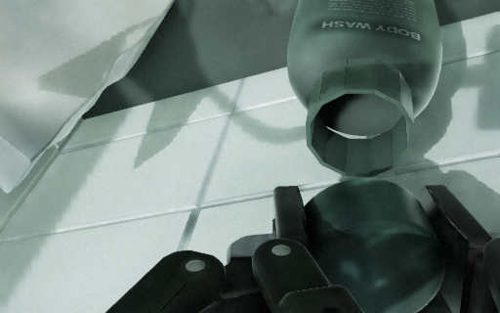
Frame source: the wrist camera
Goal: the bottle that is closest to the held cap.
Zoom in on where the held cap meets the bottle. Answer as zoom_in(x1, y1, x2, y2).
zoom_in(190, 3, 500, 313)
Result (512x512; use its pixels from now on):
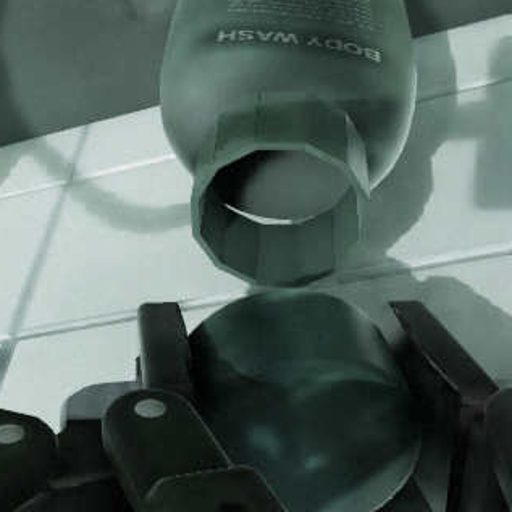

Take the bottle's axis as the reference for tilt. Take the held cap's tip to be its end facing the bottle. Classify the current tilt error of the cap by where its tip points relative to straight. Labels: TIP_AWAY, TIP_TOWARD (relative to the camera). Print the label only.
TIP_AWAY

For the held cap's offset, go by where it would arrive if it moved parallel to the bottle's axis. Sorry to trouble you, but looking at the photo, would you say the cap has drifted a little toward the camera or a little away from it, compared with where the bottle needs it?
away

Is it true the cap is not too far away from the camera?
No

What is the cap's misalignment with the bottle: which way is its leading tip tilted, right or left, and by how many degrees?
Left, 11 degrees

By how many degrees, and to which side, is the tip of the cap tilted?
11° to the left
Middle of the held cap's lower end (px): [279, 371]
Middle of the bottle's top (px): [278, 218]
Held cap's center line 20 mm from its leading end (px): [302, 443]
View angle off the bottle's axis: 34°
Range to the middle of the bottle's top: 17.5 cm
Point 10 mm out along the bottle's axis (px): [277, 250]
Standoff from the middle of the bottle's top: 21.7 mm
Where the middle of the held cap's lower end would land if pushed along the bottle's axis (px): [281, 294]
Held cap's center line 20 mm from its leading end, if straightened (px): [277, 457]
